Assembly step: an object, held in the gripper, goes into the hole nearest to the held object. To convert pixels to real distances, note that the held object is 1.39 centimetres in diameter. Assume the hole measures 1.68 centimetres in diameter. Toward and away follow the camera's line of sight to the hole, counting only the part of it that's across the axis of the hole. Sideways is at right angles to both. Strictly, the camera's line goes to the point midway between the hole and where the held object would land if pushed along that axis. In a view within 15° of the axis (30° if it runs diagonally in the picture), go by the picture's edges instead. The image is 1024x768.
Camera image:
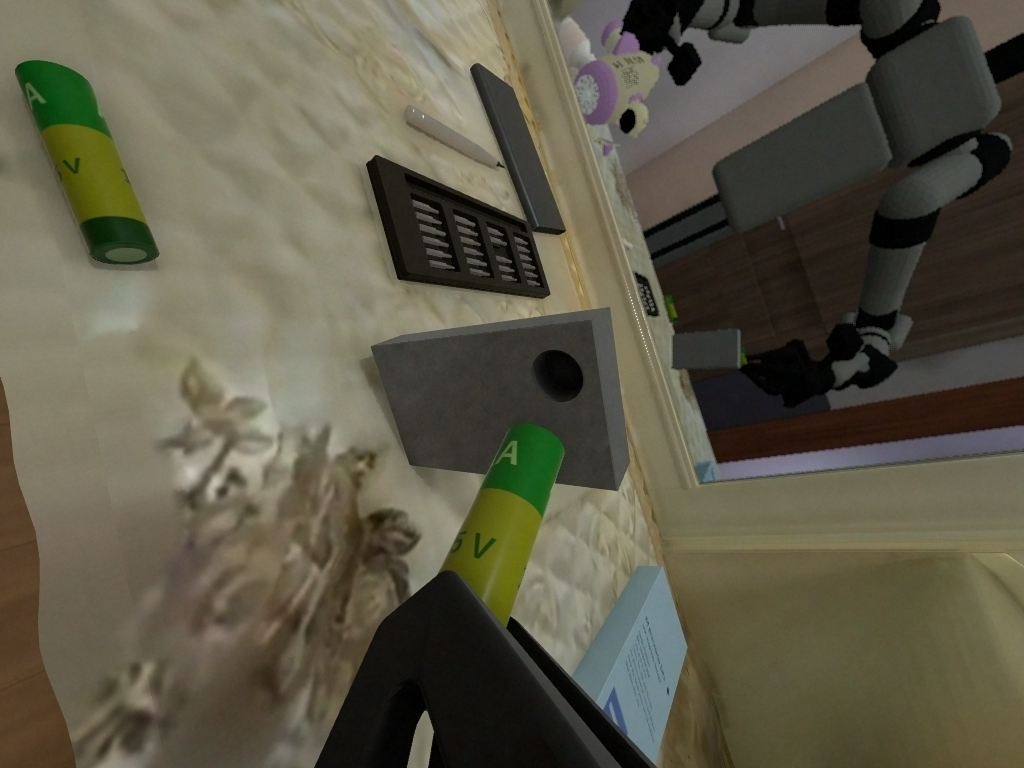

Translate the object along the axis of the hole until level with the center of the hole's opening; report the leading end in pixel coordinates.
(579, 391)

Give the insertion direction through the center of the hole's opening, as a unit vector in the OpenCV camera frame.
[0.48, -0.36, 0.80]

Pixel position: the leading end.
(536, 439)

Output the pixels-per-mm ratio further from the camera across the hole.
2.9

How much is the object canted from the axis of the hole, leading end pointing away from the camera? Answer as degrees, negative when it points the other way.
-12.0

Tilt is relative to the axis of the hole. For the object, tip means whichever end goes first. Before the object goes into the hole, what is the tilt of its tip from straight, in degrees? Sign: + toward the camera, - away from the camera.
+12.0°

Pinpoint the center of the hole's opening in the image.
(556, 376)

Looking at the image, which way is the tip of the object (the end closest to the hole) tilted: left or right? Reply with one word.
left

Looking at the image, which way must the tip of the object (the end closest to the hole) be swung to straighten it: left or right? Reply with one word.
right

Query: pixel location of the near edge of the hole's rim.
(573, 358)

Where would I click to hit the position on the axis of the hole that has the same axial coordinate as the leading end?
(508, 419)

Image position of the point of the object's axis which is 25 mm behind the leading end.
(495, 540)

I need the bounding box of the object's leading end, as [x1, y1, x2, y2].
[508, 418, 566, 459]

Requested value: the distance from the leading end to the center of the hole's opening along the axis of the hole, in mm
29.8 mm
